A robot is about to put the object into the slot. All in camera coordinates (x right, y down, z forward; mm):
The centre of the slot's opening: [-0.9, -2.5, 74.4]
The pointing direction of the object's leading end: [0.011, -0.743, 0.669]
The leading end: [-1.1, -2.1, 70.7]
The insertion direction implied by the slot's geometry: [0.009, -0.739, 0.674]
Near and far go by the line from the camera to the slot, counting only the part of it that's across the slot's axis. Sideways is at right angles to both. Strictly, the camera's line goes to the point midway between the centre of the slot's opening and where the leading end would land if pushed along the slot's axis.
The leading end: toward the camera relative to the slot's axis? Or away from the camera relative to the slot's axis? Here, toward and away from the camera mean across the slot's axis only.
Toward

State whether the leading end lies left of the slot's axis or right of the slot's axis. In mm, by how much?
Left, 0.2 mm

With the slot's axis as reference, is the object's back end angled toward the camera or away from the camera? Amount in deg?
Away, 0.4 degrees
